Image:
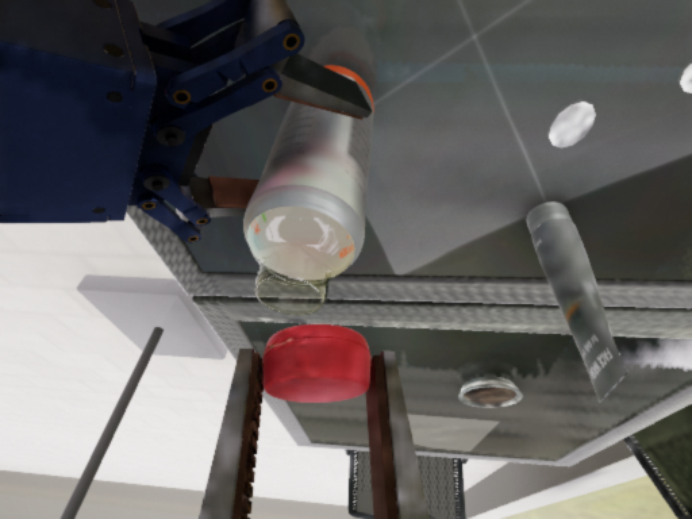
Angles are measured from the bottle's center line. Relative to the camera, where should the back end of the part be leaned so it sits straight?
Toward the camera
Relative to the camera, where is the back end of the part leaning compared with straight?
Away from the camera
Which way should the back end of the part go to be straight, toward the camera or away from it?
Toward the camera, by 4°.
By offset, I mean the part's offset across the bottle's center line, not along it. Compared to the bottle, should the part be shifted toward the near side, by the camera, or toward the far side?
Toward the far side, 5.3 mm.
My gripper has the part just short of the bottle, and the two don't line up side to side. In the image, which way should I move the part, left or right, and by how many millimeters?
Left, 14.5 mm
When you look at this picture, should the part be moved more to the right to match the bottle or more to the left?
left
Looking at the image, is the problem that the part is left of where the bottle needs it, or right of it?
It's right of it.
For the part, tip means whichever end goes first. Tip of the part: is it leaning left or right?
Left.
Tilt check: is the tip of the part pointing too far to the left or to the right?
left
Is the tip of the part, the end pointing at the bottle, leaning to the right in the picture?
No
